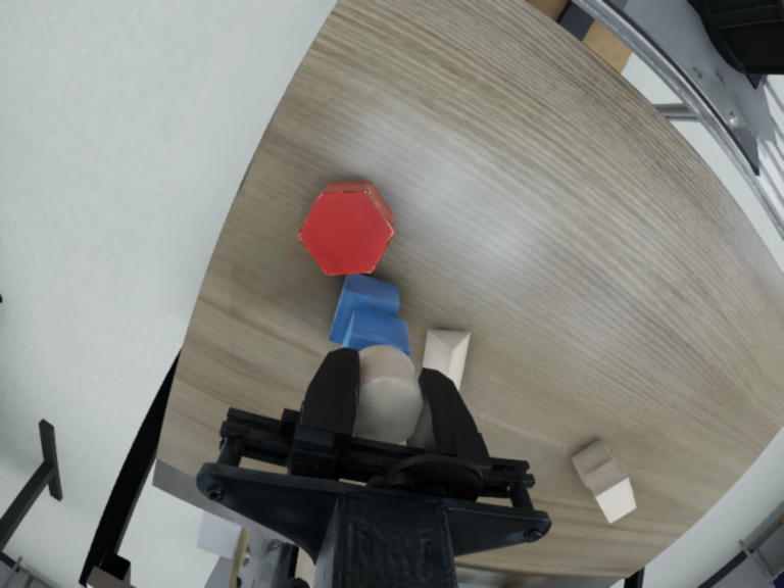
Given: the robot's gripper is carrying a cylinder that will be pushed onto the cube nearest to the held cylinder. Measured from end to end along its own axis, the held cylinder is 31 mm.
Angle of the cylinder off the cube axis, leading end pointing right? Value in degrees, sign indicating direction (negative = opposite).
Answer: -2.6
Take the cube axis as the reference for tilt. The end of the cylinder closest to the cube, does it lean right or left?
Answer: It leans left.
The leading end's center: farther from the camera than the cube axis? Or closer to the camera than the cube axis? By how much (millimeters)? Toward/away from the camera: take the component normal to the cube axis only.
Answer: closer, 2.2 mm
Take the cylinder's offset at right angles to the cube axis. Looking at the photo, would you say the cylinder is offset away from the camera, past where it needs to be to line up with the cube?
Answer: No
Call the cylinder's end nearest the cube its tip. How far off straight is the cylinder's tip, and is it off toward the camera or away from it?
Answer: 7.2°, away from the camera
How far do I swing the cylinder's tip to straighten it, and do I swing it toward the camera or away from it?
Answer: 7.2°, toward the camera
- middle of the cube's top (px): (371, 369)
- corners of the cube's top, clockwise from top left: (351, 333), (411, 351), (390, 401), (333, 385)
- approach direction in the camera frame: [-0.03, -0.38, 0.93]
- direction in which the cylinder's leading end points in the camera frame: [-0.08, -0.26, 0.96]
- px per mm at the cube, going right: 2.3
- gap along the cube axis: 8.2 mm
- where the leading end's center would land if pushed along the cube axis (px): (380, 365)
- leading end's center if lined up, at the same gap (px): (371, 379)
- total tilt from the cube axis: 7.7 degrees
